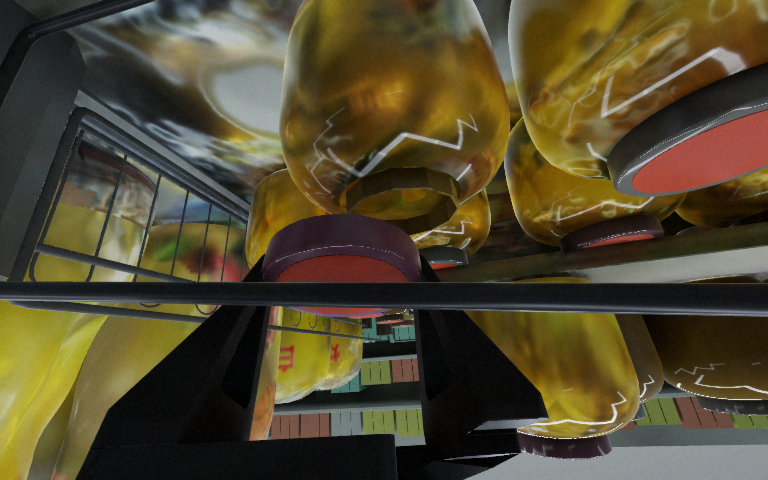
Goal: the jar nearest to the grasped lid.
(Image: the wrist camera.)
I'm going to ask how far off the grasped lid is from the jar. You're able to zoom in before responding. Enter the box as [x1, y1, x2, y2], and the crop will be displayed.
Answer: [170, 20, 630, 480]
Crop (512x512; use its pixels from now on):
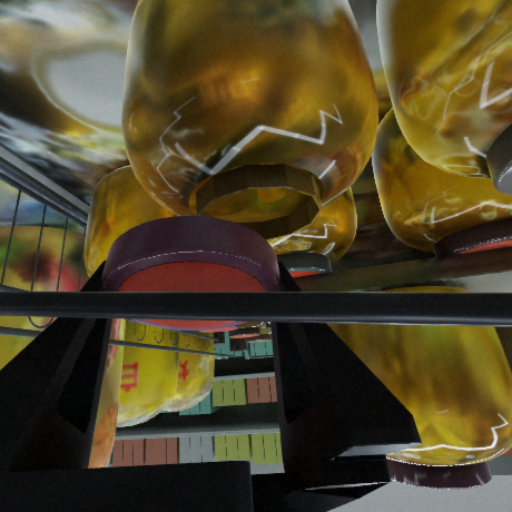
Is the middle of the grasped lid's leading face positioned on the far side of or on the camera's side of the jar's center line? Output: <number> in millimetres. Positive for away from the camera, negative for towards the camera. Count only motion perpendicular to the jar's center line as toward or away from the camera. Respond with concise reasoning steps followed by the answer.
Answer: Leading end at (194, 269), jar at (259, 218)
Gap along the axis ≈ 26.4 mm
Pushed straight on, it lands at (193, 215)
Its miss has a component of 8.3 px towards the camera
Scale that way ≈ 0.91 px/mm
Offset = 8.3 / 0.91 = 9.1 mm
Answer: -9.1
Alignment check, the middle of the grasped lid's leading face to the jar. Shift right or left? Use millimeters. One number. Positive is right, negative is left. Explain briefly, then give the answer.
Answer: Leading end at (194, 269), jar at (259, 218)
Gap along the axis ≈ 26.4 mm
Pushed straight on, it lands at (193, 215)
Its miss has a component of 65.4 px left
Scale that way ≈ 2.07 px/mm
Offset = 65.4 / 2.07 = 31.6 mm
Answer: 31.6
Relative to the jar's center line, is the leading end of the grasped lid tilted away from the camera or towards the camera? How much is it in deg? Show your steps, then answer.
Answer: If it were straight, the grasped lid would be seen about 73° from end-on
It's seen about 59° from end-on
Its tail end leans 73 - 59 = 14° towards the camera, so its leading end points away from the camera
Answer: 14 degrees away
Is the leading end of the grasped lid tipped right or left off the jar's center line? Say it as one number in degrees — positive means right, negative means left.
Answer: 1
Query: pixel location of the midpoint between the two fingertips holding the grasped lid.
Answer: (195, 268)
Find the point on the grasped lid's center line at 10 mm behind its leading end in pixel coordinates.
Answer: (194, 289)
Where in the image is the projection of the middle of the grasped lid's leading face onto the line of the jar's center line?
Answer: (264, 269)
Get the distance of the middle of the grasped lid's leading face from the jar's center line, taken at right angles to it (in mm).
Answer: 32.8
